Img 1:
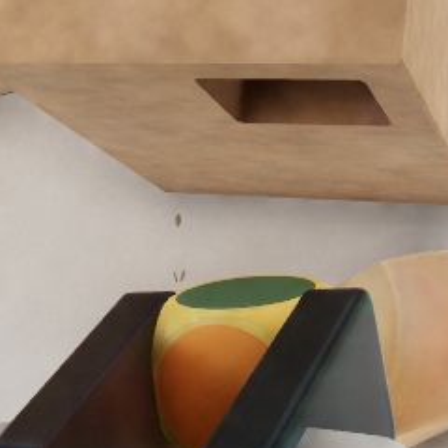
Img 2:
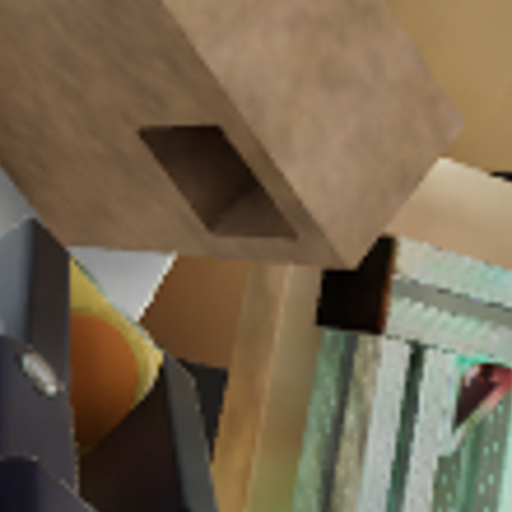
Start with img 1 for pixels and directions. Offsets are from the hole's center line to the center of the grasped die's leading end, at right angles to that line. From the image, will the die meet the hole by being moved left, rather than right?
No
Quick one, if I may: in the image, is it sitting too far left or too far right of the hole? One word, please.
left
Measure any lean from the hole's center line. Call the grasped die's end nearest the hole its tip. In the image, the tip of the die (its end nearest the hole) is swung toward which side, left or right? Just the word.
left
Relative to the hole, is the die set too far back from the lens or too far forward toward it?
Too far forward toward the lens, 4.0 mm.
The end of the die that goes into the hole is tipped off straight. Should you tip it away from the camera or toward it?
away
